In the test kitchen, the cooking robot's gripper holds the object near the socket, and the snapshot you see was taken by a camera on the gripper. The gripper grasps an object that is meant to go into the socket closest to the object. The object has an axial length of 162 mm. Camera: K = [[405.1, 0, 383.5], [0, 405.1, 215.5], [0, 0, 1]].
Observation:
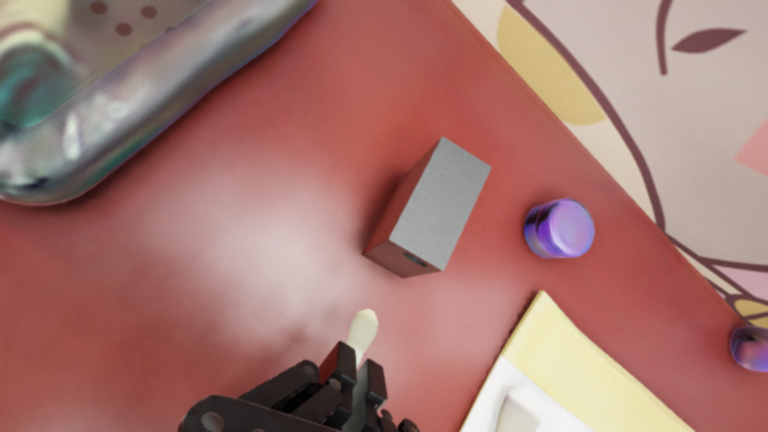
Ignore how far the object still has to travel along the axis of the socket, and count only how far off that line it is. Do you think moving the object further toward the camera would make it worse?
No
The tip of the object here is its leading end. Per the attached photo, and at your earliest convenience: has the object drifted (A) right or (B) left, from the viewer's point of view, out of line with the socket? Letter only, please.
B
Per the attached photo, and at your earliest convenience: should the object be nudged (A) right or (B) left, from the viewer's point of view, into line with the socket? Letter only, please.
A
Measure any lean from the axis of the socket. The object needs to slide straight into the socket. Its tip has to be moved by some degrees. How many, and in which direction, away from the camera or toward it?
21 degrees, toward the camera.
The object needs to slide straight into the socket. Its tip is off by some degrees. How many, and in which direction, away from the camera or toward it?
21 degrees, away from the camera.
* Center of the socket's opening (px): (414, 259)
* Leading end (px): (370, 311)
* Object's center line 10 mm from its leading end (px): (361, 333)
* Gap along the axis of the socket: 27 mm
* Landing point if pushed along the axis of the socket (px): (399, 254)
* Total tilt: 21 degrees
